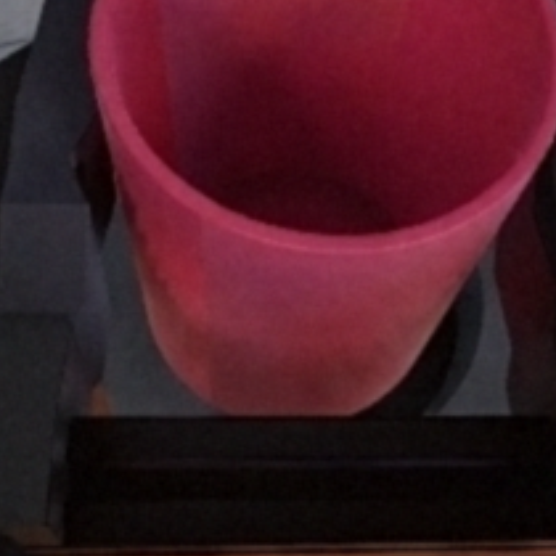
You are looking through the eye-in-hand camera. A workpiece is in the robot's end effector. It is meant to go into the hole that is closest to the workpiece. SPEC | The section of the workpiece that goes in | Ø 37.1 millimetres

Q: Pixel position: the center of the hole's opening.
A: (335,300)
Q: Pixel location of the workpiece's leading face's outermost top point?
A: (290,167)
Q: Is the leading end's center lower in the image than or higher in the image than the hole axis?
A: Lower
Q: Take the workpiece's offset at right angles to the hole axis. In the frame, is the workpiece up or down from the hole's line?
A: It's down from the line in the frame.
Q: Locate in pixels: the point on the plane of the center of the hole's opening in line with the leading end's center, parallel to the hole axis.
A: (284,316)
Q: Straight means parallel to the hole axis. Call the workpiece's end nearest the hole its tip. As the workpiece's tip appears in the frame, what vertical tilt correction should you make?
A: Tip tilted up
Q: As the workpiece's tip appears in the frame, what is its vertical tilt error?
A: Tip tilted down
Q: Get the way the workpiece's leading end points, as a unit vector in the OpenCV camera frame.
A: [-0.14, 0.52, 0.84]
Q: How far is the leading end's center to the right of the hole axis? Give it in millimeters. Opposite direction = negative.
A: -7.0
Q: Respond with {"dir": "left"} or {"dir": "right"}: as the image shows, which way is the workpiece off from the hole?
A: {"dir": "left"}
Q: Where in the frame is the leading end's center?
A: (290,292)
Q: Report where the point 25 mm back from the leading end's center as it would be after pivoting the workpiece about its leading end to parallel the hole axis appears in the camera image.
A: (299,259)
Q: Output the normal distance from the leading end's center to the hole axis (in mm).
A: 7.4
